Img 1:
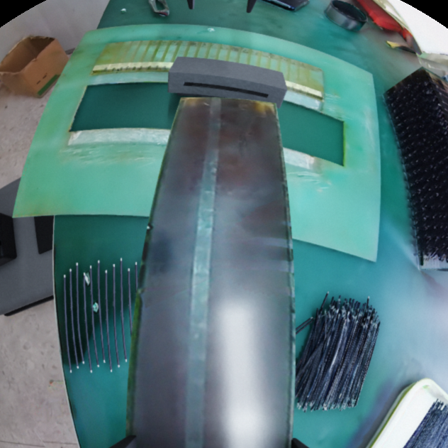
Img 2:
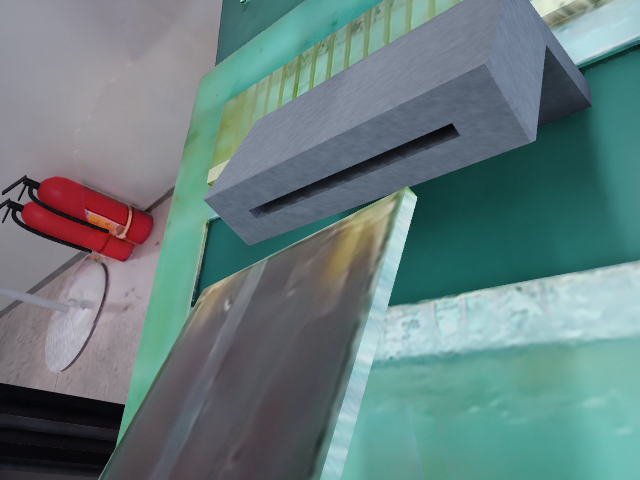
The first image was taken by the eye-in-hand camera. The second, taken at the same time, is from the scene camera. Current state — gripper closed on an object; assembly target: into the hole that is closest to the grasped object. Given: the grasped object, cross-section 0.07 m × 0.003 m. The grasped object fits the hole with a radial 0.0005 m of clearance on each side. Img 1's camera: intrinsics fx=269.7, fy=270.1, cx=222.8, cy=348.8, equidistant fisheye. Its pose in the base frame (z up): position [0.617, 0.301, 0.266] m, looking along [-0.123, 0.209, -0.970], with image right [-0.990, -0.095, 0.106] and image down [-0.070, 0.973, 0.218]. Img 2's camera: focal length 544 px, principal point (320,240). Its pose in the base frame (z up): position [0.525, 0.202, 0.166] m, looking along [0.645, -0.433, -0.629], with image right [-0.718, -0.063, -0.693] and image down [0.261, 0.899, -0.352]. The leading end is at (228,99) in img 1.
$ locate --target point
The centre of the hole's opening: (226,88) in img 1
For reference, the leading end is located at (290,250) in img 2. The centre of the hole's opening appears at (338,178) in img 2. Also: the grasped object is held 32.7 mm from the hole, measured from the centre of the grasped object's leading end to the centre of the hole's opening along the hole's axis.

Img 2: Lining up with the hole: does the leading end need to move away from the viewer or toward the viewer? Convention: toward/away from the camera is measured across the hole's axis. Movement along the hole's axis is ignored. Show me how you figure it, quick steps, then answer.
Img 2: leading end at (290,250), hole at (338,178)
Img 1: leading end at (228,99), hole at (226,88)
Let g be the gap along the axis, d the offset away from img 2's camera, and s the offset to the right in img 2
s ≈ -3.0 mm
In img 2 it looks 19.1 mm out along the axis: 0.69 g + 0.72 d + 0.01 s = 19.1
In img 1 it looks 2.8 mm across the axis (right is positive): -0.88 d + 0.47 s = 2.8
Solving: g = 32.7 mm, d = -4.8 mm
=> Away

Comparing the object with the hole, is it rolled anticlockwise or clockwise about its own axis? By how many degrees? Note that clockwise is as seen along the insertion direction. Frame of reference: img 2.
Anticlockwise, 6 degrees

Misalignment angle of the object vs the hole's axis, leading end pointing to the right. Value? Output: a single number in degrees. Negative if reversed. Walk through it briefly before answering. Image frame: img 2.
Leading end at (290,250)
30 mm back along its center line: (238,366)
If it were straight, that would be at (235,364)
The difference has a component of 3.8 px to the right
At about 5.28 px/mm, that's 3.8 / 5.28 = 0.7 mm
Its rear end leans asin(0.7 / 30) = 1° that way, so its leading end points to the left
=> -1
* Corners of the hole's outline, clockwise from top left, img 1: (183,81), (268,94), (267,97), (183,85)
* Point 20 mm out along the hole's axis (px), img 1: (225,97)
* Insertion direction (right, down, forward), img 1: [0.05, -0.98, 0.17]
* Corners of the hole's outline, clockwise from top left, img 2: (248,210), (452,123), (460,135), (256,219)
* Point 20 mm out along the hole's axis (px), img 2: (315,230)
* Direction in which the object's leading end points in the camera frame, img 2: [0.30, -0.72, 0.63]
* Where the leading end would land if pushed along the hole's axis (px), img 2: (334,161)
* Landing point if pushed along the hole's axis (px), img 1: (230,83)

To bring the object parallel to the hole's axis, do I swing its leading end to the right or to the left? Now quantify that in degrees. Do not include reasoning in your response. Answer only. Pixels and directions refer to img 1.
0 degrees
